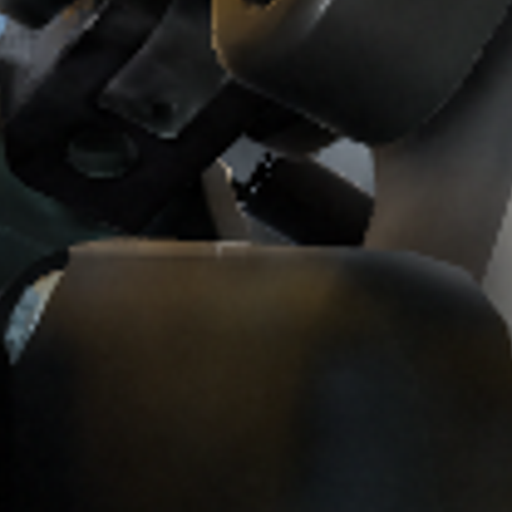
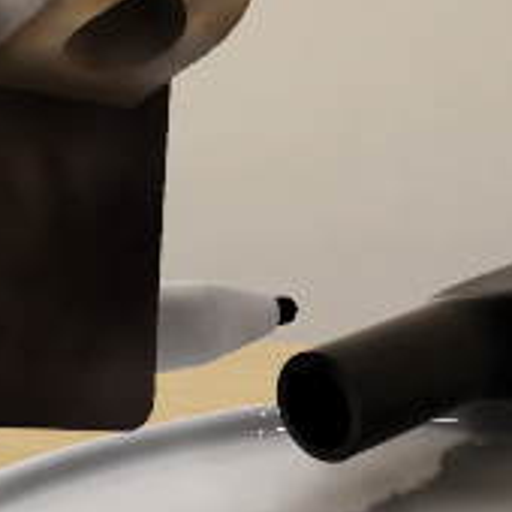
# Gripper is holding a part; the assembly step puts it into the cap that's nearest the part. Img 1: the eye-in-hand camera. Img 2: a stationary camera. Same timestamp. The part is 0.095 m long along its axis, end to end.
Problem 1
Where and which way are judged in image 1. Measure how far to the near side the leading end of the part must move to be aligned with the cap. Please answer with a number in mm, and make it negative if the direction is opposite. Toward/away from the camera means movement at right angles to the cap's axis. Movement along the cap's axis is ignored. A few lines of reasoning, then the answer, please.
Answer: Image 1: leading end at [253, 201], cap at [258, 172]
Image 2: leading end at [298, 307], cap at [317, 408]
Let g be the gap along the axis, d the offset away from image 1's camera, and s the offset downward in image 1
s ≈ 3.0 mm
In image 1 it looks -1.1 mm out along the axis: 0.99 g + 0.14 d = -1.1
In image 2 it looks -8.3 mm across the axis (down is positive): 1.0 d - 0.04 s = -8.3
Solving: g = 0.0 mm, d = -8.2 mm
So: -8.2
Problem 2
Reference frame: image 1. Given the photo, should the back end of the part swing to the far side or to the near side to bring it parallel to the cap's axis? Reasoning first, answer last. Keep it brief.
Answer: If it were straight, the part would be seen about 82° from end-on
It's seen about 74° from end-on
Its back end leans 82 - 74 = 8° to the near side, so its leading end points to the far side
So: Far side
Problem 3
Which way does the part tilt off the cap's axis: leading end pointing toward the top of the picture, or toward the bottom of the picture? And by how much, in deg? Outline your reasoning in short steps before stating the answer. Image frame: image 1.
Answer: Leading end at [253, 201]
10 mm back along its center line: [176, 157]
If it were straight, that would be at [175, 154]
The difference has a component of 2.5 px toward the bottom of the picture
At about 9.19 px/mm, that's 2.5 / 9.19 = 0.3 mm
Its back end leans asin(0.3 / 10) = 2° that way, so its leading end points toward the top of the picture
So: Up, 2 degrees
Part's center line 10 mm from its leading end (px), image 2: [212, 320]
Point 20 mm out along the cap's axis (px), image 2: [147, 479]
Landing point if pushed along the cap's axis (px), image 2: [298, 307]
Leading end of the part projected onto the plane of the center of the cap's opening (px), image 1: [253, 201]
